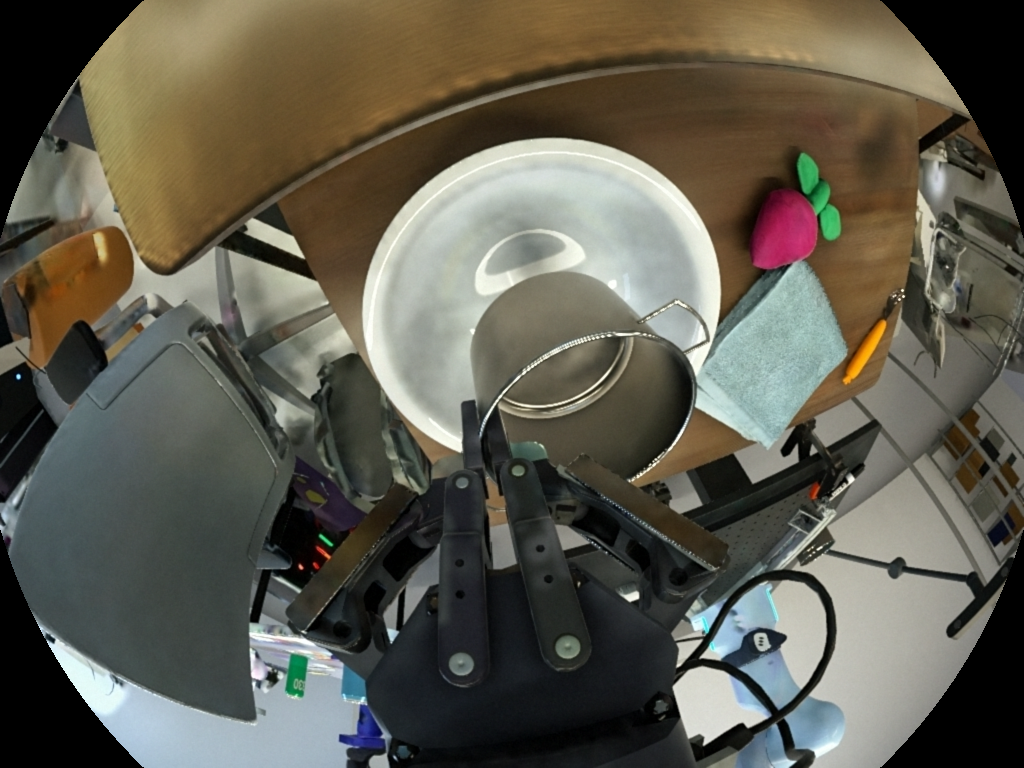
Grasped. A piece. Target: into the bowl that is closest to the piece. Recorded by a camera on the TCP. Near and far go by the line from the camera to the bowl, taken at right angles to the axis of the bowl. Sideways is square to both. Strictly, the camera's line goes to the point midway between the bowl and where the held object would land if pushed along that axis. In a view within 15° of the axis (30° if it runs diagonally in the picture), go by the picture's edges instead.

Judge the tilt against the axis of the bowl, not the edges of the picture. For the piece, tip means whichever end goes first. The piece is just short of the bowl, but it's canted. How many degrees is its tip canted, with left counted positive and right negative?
+4.8°
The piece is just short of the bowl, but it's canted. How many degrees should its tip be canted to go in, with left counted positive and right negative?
-4.8°
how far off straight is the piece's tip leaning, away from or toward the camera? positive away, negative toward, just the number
-2.8°
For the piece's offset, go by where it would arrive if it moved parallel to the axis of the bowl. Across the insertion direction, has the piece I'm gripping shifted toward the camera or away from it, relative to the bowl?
It has shifted away from the camera.
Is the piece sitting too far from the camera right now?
Yes
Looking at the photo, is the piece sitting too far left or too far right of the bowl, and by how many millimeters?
Too far left, 2.9 mm
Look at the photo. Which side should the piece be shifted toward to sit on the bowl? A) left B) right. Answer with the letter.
B
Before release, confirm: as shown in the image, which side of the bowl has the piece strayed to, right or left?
Left
